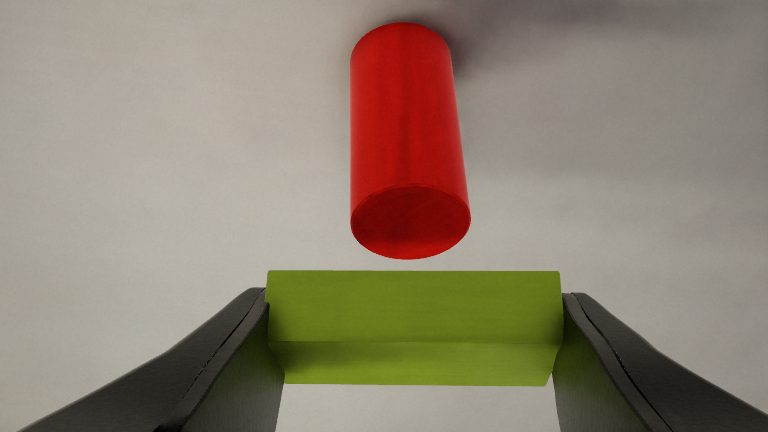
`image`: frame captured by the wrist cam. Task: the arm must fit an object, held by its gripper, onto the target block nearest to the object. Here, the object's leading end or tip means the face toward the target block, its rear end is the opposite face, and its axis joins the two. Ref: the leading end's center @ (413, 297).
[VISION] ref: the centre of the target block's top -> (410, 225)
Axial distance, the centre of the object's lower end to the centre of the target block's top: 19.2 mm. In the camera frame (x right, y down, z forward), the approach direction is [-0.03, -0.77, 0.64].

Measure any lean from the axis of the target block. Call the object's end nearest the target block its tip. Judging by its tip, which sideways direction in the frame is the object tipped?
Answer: Right
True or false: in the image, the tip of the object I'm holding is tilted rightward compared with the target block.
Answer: True
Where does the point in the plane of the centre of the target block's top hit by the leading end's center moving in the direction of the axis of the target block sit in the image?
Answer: (408, 217)
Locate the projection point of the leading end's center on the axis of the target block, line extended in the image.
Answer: (415, 304)
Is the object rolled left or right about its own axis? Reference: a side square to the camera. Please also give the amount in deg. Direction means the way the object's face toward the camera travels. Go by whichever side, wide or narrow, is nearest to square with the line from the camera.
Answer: 1° left
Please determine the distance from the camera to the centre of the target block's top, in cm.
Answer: 16.5 cm
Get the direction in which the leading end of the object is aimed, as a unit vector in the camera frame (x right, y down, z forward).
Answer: [0.02, -0.89, 0.46]
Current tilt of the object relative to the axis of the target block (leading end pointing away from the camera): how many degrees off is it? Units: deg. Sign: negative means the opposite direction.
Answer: -12
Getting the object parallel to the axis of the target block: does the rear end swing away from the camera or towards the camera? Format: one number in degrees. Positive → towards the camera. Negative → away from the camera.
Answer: 12
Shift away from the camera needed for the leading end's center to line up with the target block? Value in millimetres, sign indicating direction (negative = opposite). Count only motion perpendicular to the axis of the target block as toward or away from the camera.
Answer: 2.4
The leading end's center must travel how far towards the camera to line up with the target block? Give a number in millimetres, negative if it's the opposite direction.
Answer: -2.4
